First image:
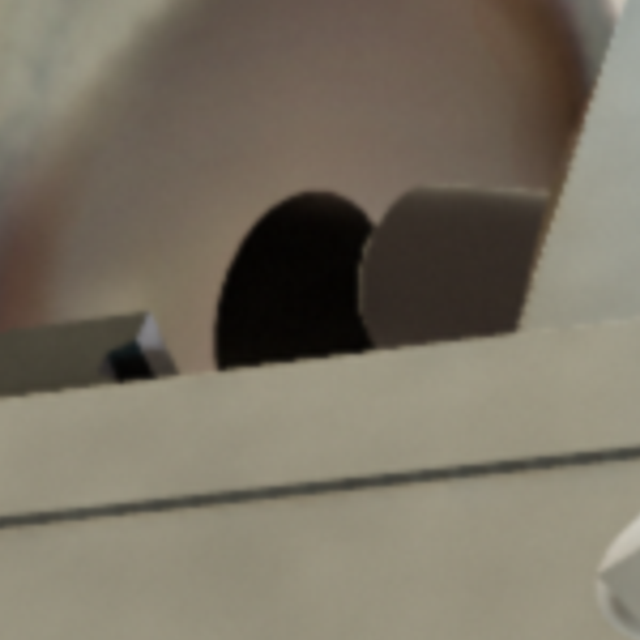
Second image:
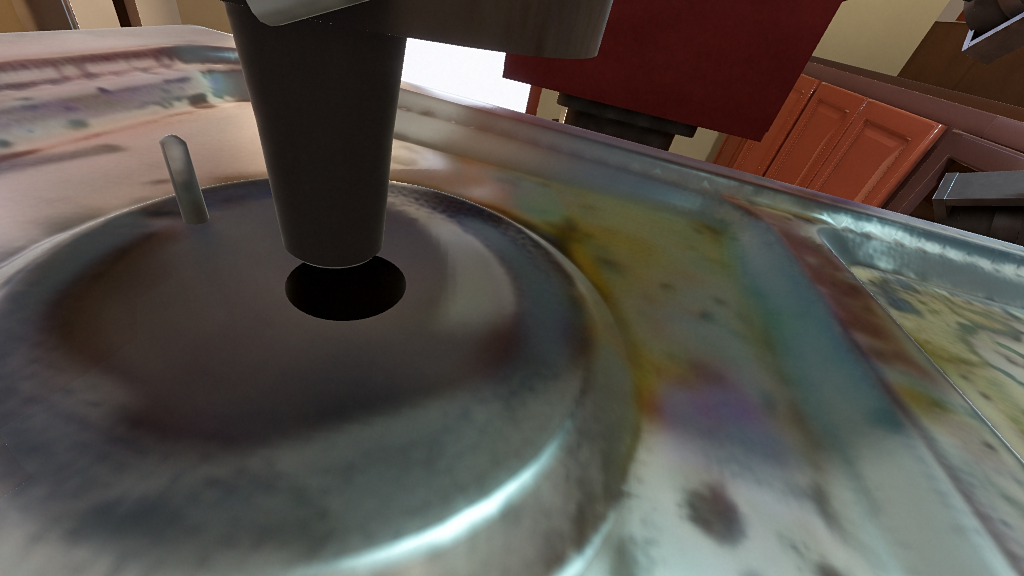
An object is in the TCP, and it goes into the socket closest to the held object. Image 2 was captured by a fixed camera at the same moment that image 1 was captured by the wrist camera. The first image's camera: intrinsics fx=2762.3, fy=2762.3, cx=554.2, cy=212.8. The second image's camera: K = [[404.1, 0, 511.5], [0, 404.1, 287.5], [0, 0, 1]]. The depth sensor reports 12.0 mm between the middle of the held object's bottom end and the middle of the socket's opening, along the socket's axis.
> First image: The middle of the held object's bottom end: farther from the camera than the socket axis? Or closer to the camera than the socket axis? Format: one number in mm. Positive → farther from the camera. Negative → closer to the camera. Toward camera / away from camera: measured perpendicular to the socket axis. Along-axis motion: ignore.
-2.1
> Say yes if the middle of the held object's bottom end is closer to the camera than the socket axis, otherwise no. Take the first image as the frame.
yes
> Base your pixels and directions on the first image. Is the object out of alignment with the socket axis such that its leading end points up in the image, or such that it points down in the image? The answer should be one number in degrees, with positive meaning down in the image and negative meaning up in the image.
-1
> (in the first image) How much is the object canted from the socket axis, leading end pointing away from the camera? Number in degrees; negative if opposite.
0
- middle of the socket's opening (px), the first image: (307, 322)
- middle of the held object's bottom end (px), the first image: (416, 276)
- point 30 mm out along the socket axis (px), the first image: (609, 376)
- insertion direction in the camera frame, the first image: [-0.80, -0.11, 0.60]
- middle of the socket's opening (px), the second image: (348, 282)
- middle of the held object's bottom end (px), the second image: (335, 244)
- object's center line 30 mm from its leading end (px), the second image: (324, 30)
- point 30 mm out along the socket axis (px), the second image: (340, 121)
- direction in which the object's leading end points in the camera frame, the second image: [-0.21, 0.78, 0.58]
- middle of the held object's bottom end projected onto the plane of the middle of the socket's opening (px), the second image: (339, 300)
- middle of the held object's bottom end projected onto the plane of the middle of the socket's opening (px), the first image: (300, 258)
